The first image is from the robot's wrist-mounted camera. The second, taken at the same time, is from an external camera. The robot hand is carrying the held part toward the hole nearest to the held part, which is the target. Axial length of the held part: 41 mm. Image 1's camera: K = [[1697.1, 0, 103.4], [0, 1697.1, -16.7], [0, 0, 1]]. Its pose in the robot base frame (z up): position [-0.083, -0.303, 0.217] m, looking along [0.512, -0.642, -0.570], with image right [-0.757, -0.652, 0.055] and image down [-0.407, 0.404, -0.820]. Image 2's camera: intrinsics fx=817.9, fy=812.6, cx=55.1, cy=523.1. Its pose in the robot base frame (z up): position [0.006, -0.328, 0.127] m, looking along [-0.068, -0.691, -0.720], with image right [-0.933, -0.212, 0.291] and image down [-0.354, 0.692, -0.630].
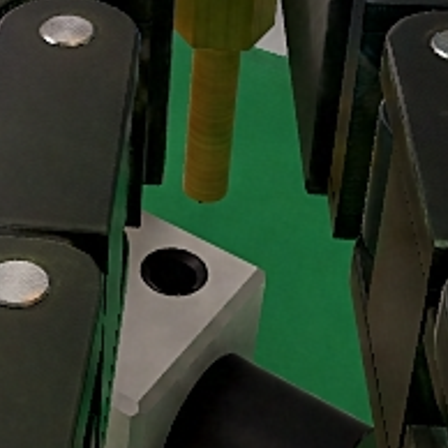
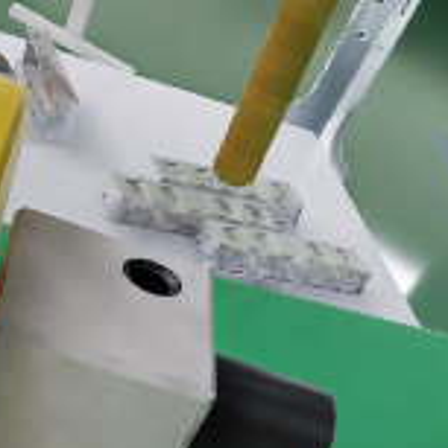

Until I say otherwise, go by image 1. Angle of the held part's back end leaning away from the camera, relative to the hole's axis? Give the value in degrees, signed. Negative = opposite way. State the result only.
1

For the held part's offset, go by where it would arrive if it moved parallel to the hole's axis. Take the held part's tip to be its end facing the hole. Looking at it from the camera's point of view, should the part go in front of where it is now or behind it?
behind

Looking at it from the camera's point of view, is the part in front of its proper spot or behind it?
front

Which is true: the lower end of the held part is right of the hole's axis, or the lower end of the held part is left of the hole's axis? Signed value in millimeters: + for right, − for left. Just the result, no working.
2.5

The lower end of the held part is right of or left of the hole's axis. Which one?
right

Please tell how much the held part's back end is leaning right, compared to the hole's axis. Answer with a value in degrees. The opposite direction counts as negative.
-1

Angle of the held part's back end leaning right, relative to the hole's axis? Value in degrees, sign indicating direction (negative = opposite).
-1
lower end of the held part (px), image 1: (205, 193)
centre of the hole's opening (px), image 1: (174, 271)
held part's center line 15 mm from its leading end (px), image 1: (214, 85)
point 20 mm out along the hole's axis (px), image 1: (188, 140)
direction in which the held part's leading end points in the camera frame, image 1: [-0.03, 0.83, 0.56]
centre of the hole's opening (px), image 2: (152, 277)
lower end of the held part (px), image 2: (230, 179)
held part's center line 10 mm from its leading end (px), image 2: (271, 88)
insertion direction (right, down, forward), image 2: [-0.29, 0.63, 0.72]
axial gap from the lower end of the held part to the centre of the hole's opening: 14.8 mm
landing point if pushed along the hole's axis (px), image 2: (177, 289)
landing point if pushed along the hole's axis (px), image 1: (193, 289)

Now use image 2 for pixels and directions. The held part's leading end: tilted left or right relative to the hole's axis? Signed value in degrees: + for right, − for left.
2
